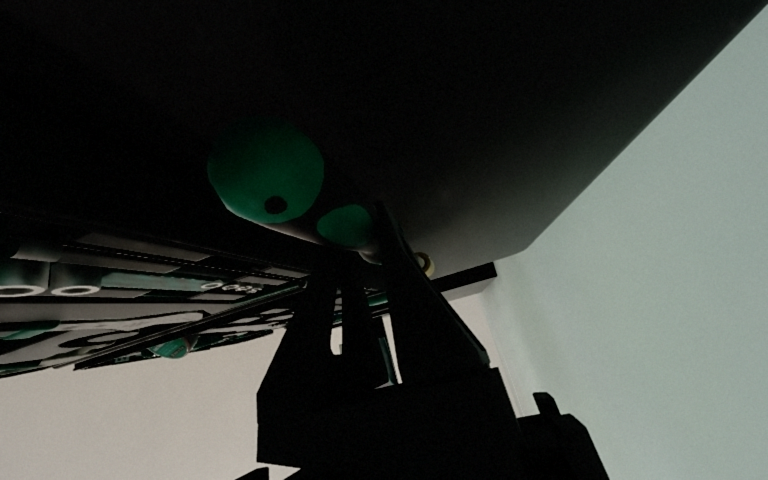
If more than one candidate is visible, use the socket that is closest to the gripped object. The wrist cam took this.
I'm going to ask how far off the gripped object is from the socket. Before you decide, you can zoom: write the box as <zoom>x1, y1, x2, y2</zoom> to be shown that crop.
<zoom>380, 220, 480, 320</zoom>
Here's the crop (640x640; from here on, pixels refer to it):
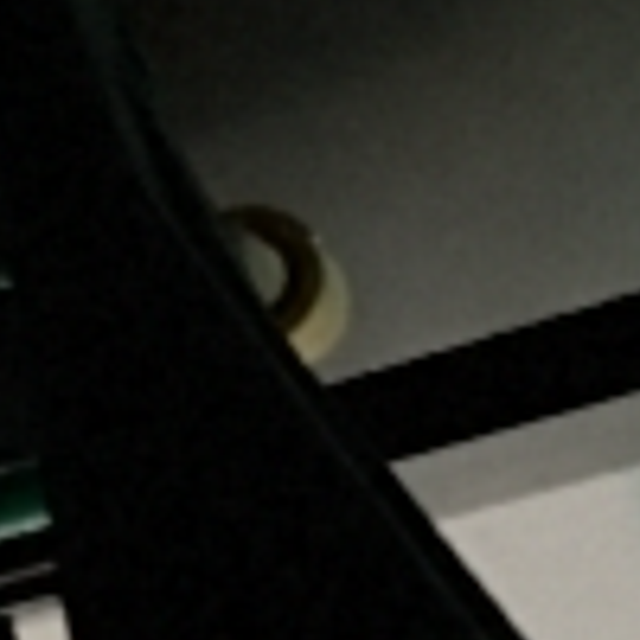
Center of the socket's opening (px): [250, 275]
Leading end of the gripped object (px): [250, 277]
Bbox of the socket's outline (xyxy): [208, 233, 292, 318]
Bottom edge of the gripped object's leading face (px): [251, 312]
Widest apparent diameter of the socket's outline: 86 px
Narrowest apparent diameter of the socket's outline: 84 px
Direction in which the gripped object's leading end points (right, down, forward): [0.32, 0.20, 0.93]
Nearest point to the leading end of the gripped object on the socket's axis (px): [242, 269]
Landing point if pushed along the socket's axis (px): [258, 283]
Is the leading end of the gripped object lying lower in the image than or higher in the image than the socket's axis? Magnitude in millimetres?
1.2 mm lower
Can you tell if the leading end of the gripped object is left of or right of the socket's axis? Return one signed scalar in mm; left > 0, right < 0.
-1.1
